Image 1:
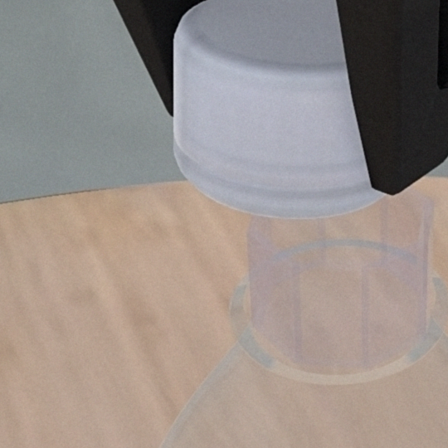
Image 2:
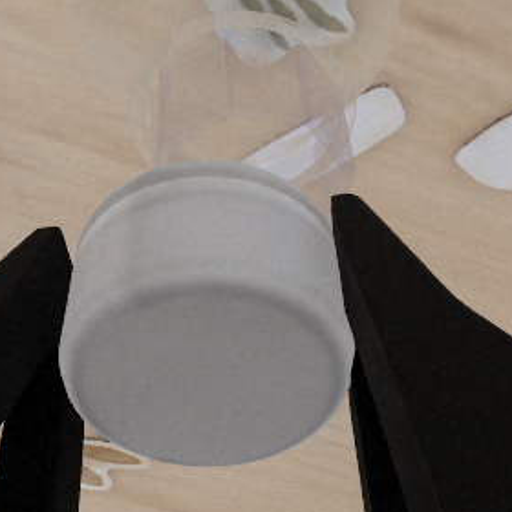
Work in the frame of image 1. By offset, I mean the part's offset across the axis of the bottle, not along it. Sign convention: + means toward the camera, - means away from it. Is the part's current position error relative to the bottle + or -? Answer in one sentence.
The error is -.
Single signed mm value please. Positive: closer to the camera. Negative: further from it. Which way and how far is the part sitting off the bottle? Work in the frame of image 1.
-1.1
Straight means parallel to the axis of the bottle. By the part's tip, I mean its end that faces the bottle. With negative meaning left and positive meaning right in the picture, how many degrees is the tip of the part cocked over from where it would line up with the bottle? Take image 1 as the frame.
-4°
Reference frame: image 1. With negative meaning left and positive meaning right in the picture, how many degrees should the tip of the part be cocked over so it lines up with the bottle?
4°
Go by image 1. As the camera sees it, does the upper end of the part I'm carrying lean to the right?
Yes
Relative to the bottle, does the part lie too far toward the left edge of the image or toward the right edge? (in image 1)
It lies too far toward the left edge.
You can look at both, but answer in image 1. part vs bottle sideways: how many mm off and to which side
6.8 mm, left
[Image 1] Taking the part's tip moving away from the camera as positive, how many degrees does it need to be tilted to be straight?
5°
